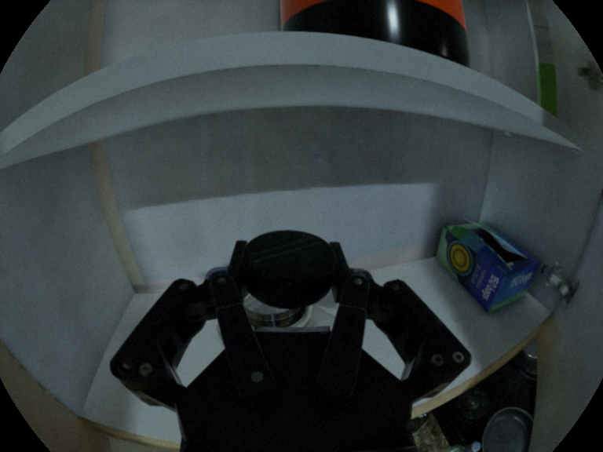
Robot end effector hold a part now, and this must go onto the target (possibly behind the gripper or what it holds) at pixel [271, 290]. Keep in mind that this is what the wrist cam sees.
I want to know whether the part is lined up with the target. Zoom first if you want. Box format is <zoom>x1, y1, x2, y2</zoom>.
<zoom>220, 180, 430, 390</zoom>
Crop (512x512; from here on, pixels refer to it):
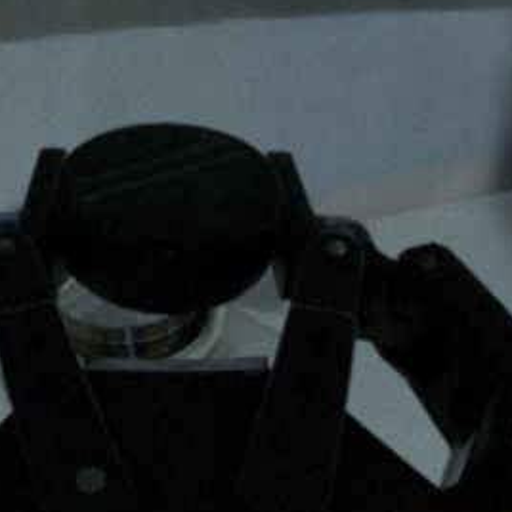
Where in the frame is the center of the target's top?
(124, 269)
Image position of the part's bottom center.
(166, 237)
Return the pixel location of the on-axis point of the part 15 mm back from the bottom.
(167, 190)
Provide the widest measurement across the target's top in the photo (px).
174 px
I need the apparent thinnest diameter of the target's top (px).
111 px
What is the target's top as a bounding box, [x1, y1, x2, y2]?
[39, 218, 212, 332]
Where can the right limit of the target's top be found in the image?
(211, 259)
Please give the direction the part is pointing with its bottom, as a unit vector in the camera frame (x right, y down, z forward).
[-0.05, 0.89, 0.46]
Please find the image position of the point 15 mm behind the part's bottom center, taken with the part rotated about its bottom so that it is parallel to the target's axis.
(162, 188)
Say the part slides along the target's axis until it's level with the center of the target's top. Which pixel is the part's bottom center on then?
(170, 279)
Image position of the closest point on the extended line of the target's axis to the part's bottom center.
(118, 227)
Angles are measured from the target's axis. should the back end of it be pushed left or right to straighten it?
left
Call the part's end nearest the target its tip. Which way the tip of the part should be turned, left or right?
It should be turned to the right.
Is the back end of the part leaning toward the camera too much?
Yes
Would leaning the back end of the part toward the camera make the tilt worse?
Yes
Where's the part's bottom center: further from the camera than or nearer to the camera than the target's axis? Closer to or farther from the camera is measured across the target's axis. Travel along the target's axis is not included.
nearer
